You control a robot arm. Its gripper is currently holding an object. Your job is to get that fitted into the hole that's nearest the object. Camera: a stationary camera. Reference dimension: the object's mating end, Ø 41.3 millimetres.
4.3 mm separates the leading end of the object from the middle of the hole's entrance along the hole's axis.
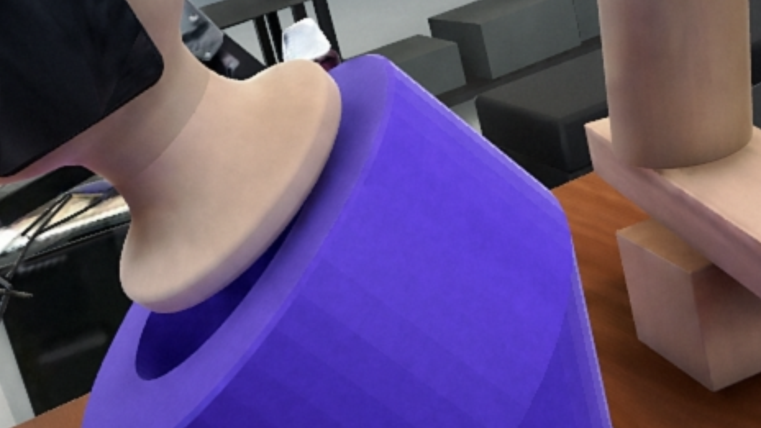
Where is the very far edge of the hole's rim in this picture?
(203, 223)
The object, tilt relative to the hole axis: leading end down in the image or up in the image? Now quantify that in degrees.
2 deg down
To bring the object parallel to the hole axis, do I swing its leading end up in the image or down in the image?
up
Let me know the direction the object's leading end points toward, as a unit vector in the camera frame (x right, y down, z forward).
[0.70, 0.62, 0.36]
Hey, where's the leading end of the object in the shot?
(239, 190)
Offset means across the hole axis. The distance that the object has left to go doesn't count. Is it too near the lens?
Yes
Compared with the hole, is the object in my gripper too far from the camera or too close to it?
It's too close to the camera.
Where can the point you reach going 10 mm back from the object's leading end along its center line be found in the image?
(187, 147)
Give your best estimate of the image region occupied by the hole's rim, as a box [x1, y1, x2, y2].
[135, 125, 324, 379]
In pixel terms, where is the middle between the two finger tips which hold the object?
(60, 108)
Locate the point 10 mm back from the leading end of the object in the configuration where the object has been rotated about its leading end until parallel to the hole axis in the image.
(183, 148)
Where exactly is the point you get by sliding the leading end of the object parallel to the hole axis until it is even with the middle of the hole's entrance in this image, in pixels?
(263, 207)
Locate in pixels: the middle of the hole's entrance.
(228, 245)
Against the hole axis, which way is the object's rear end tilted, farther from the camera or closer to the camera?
closer
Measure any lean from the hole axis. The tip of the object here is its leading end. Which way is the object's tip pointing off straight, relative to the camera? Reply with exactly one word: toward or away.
away
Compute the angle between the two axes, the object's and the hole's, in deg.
9
